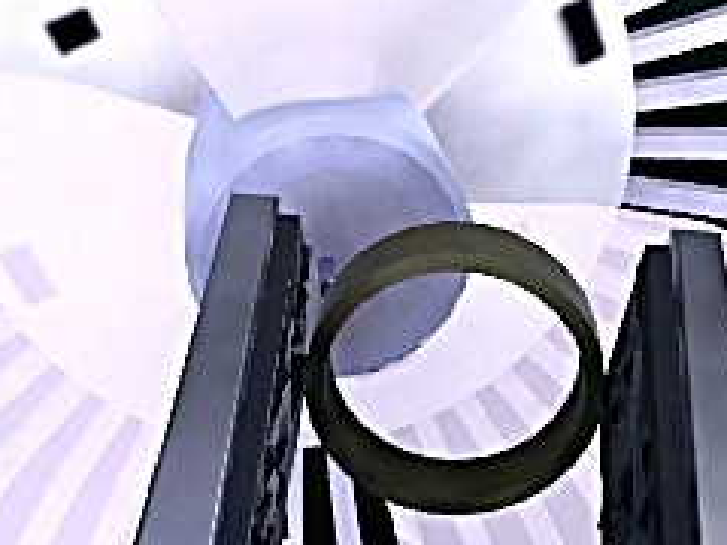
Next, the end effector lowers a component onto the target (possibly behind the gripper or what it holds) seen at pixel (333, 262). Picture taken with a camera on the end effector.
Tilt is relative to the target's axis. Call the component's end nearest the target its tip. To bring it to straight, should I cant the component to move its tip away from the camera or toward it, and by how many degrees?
Tip toward the camera, 4°
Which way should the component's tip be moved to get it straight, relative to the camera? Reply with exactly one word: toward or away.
toward
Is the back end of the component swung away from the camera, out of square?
No
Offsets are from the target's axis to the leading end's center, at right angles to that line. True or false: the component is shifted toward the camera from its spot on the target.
False
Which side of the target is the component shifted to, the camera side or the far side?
The far side, 9.1 mm.
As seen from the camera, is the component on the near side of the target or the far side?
far
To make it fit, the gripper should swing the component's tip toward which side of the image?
Left
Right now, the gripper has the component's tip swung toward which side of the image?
Right
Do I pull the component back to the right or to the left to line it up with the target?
left
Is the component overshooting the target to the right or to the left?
right
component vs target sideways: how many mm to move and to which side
8.7 mm, left
